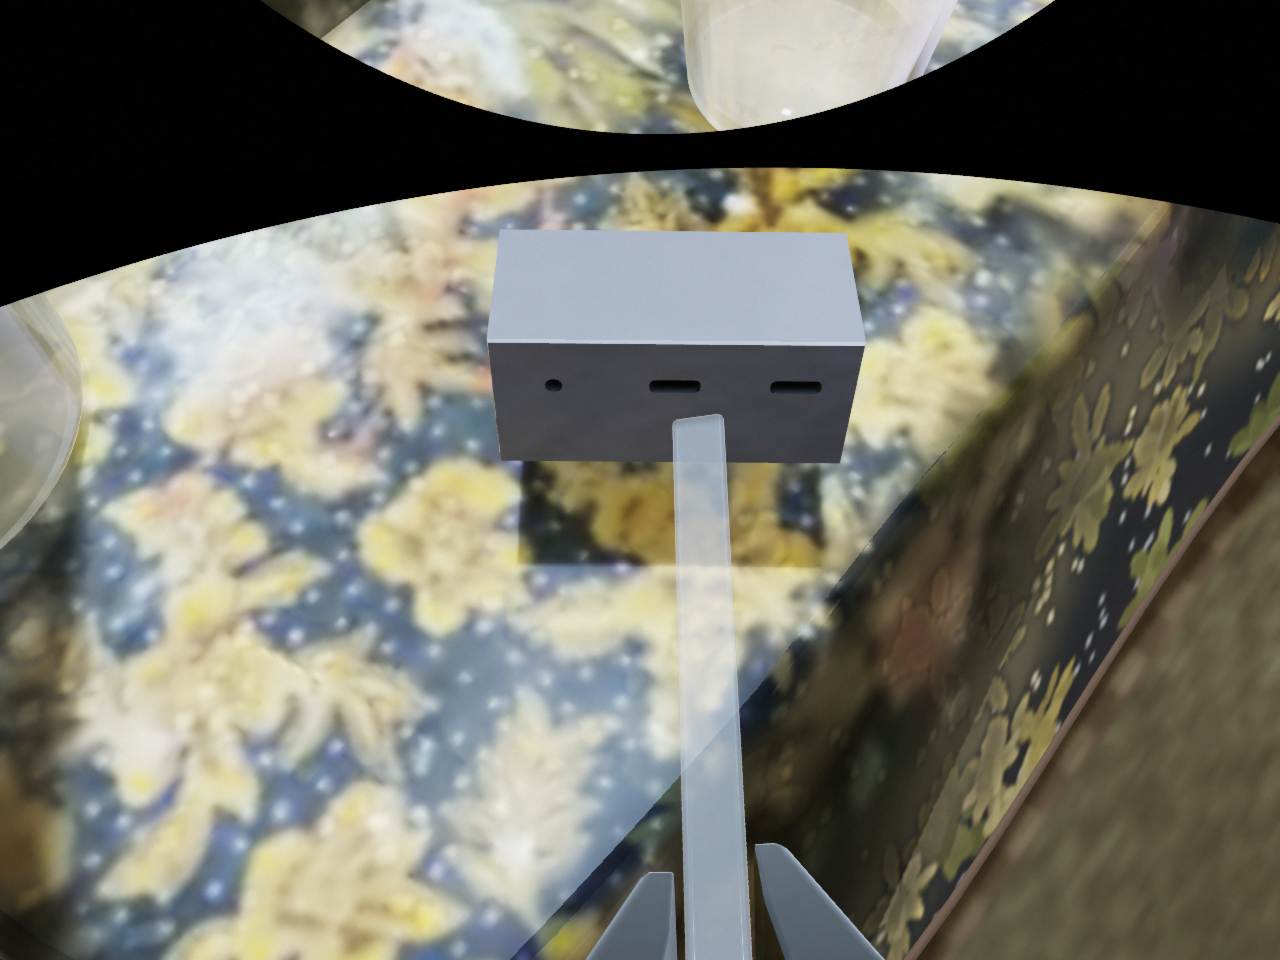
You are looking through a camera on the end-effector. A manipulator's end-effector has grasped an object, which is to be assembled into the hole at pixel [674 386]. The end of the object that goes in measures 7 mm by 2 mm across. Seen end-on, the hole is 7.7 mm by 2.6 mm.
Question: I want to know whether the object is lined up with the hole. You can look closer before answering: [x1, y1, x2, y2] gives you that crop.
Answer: [490, 210, 970, 690]
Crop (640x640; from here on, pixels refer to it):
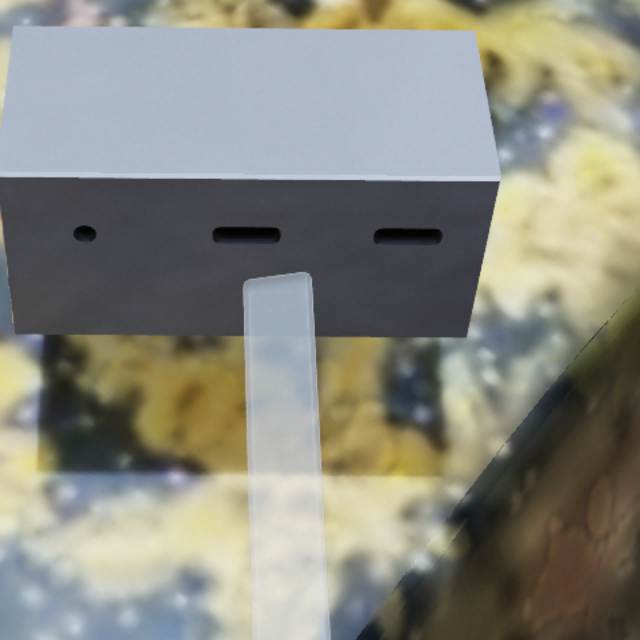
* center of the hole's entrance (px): [246, 235]
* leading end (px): [277, 278]
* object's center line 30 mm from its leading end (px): [288, 547]
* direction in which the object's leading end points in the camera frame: [-0.01, -0.85, 0.53]
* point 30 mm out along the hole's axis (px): [252, 450]
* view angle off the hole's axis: 45°
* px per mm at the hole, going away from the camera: 6.4
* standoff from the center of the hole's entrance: 14.3 mm
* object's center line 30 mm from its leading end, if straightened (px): [288, 522]
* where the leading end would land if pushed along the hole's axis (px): [272, 181]
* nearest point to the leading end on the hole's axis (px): [249, 331]
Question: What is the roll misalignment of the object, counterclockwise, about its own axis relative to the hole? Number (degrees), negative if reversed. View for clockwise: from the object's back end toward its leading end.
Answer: 14
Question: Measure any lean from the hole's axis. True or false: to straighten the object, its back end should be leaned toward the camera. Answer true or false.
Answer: true
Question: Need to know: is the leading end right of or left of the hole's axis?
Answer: right
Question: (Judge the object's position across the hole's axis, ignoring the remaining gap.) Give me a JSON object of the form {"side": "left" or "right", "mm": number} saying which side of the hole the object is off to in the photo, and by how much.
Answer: {"side": "right", "mm": 3.1}
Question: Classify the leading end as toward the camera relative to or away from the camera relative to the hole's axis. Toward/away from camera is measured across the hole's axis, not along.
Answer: toward
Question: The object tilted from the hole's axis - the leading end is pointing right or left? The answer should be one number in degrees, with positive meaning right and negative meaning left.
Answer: 0
